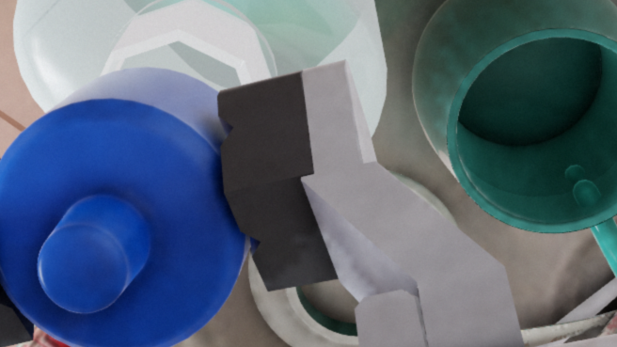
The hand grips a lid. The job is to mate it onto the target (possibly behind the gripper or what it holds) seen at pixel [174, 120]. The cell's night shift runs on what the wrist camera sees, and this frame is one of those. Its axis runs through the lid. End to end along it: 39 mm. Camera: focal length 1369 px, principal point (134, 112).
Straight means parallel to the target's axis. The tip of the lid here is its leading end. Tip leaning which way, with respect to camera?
Away from the camera.

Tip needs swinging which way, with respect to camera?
Toward the camera.

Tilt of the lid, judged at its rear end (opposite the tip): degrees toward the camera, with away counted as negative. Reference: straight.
3°

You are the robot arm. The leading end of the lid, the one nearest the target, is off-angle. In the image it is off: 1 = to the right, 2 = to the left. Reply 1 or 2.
1

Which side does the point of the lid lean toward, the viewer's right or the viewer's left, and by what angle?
The viewer's right, 5°

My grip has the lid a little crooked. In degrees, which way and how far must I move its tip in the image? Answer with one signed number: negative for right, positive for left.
5°

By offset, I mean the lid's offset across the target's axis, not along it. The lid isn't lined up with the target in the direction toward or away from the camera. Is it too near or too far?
Too far
